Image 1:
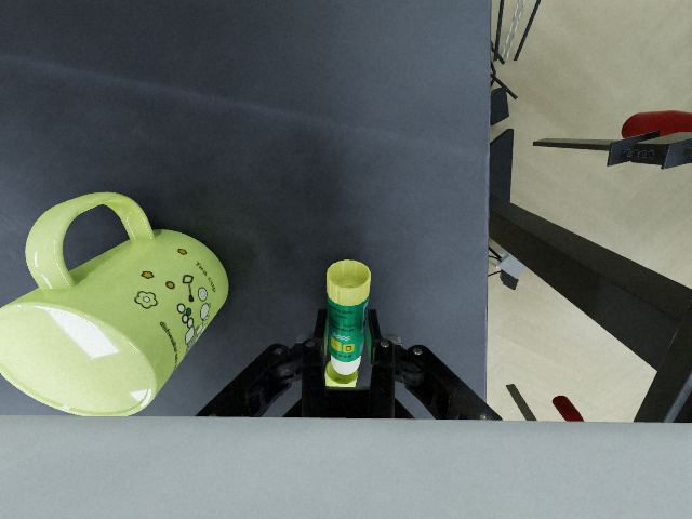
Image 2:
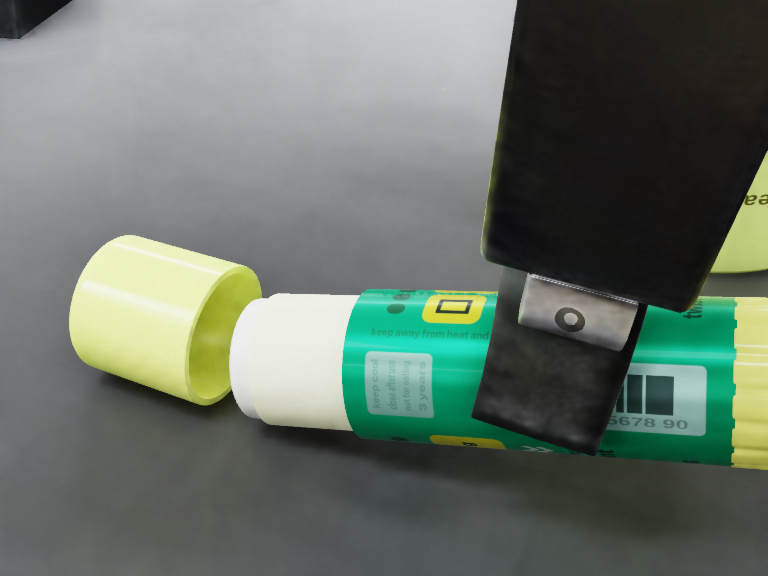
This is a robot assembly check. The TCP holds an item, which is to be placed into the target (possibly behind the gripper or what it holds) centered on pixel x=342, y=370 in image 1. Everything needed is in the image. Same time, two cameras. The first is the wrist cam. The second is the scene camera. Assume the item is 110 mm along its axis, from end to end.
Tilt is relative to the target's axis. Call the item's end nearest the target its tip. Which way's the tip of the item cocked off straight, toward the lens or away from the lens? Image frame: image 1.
Away

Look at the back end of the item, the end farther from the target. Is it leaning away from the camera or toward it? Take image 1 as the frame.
Toward it

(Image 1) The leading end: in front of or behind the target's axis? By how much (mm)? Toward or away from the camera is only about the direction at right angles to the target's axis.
Behind, 2 mm

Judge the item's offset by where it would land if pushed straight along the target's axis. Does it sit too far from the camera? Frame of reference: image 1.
Yes.

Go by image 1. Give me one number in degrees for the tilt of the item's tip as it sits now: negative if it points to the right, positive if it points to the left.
-5°
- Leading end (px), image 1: (345, 362)
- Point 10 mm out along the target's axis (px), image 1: (343, 362)
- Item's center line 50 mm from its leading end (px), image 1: (346, 328)
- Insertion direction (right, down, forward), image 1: [-0.14, 0.89, 0.44]
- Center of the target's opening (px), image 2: (225, 336)
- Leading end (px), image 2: (256, 357)
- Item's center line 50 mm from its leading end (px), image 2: (491, 369)
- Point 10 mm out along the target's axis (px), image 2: (267, 348)
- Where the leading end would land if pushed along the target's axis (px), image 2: (220, 346)
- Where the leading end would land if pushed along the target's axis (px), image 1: (344, 368)
